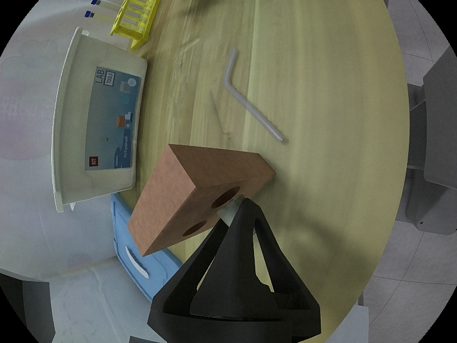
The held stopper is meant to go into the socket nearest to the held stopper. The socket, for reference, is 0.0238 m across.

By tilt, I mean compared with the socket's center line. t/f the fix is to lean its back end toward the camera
true
